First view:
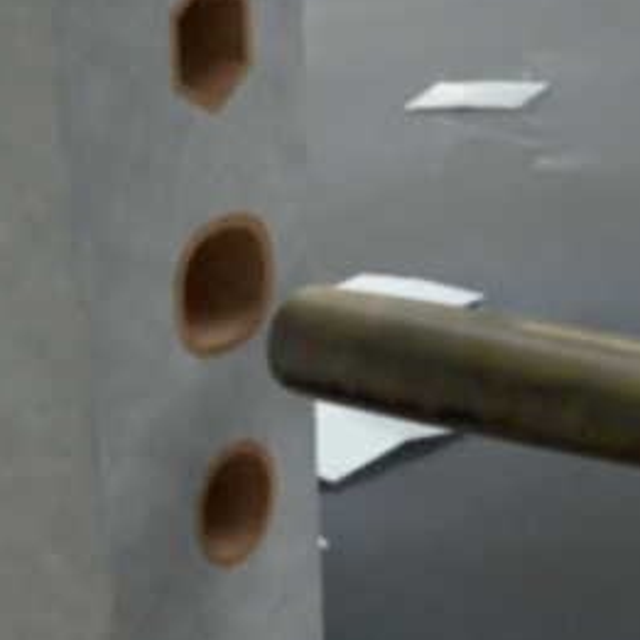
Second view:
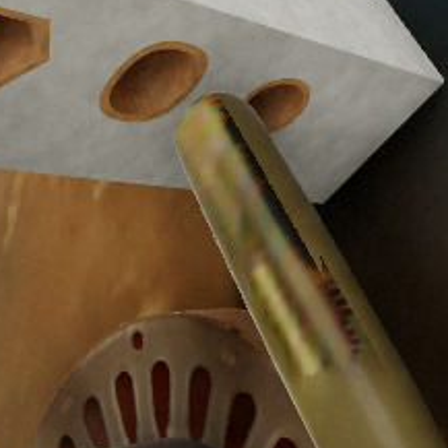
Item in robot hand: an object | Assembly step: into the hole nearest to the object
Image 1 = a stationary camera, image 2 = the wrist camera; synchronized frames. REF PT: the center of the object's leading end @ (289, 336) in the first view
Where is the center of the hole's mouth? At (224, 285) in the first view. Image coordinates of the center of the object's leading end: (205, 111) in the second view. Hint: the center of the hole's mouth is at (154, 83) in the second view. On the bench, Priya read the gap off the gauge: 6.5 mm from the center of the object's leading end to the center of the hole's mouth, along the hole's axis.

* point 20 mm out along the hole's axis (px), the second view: (204, 190)
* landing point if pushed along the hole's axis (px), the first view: (239, 327)
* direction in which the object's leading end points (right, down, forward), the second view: [-0.46, -0.69, 0.56]
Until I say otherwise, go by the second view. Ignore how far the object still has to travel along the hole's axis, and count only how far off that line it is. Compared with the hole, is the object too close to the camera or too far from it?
Too far
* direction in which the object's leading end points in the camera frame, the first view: [-0.74, -0.27, 0.62]
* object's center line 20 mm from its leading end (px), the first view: (454, 367)
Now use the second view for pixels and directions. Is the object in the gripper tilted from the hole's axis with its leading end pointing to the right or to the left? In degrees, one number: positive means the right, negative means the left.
-1
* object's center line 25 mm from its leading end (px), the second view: (279, 252)
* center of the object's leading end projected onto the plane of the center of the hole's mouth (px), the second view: (189, 79)
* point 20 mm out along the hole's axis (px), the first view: (385, 310)
